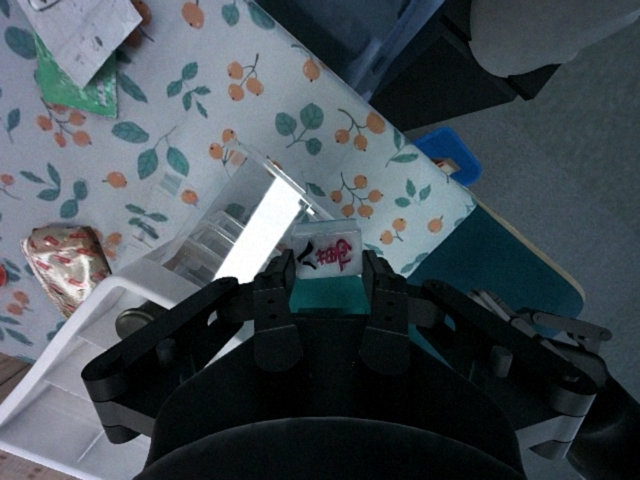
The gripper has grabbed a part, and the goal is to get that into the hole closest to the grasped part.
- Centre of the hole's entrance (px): (334, 319)
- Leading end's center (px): (330, 269)
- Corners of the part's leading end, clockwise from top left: (301, 264), (358, 259), (362, 275), (298, 280)
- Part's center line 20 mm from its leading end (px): (327, 244)
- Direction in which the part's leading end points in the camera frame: [0.11, 0.91, 0.40]
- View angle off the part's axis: 59°
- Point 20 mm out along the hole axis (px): (335, 293)
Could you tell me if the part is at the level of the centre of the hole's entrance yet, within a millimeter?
No
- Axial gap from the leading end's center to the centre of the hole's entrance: 25.7 mm
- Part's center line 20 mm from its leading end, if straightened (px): (331, 243)
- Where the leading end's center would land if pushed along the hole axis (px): (328, 301)
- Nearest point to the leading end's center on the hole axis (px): (336, 285)
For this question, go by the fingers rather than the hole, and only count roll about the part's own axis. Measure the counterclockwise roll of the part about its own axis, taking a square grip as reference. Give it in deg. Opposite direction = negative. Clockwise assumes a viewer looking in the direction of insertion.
0
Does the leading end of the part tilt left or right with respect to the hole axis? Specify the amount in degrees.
7° right
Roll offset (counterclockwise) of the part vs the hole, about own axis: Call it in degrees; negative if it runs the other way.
-4
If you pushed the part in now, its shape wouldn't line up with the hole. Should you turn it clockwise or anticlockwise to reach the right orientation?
Turn it anticlockwise.
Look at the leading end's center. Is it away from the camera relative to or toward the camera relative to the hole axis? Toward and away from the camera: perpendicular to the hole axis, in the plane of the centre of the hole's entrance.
Away
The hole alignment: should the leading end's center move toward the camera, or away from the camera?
Toward
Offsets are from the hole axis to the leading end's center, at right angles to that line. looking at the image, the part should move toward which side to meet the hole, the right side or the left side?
the right side
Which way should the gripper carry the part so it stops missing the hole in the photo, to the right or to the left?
It should carry it to the right.
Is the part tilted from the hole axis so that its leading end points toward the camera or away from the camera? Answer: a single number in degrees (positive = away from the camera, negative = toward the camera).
+5
